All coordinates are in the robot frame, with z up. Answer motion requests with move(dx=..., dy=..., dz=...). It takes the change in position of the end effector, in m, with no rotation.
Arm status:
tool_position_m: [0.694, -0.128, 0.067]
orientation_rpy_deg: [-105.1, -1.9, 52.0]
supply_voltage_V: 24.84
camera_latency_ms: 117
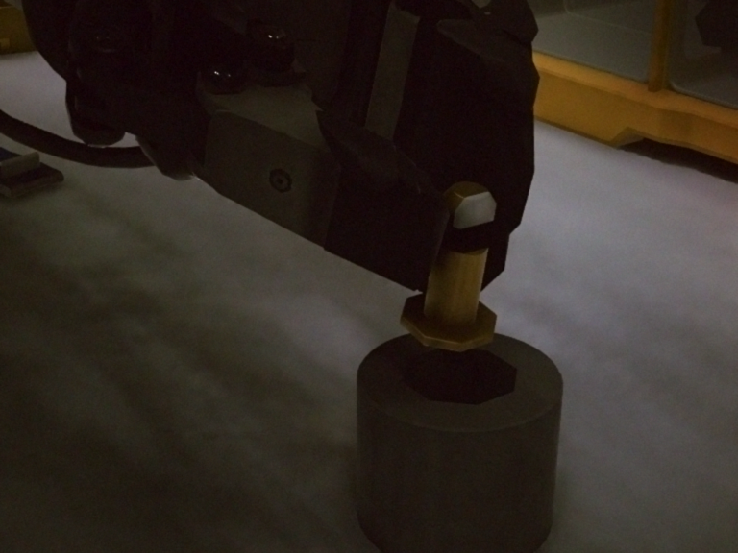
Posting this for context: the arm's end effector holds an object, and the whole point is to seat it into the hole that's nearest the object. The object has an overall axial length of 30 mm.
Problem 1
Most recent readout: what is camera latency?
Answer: 117 ms
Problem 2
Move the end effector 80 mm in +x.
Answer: move(dx=0.080, dy=0.000, dz=0.000)
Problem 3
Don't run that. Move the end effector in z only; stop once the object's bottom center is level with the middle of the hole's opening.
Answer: move(dx=0.000, dy=0.000, dz=-0.013)
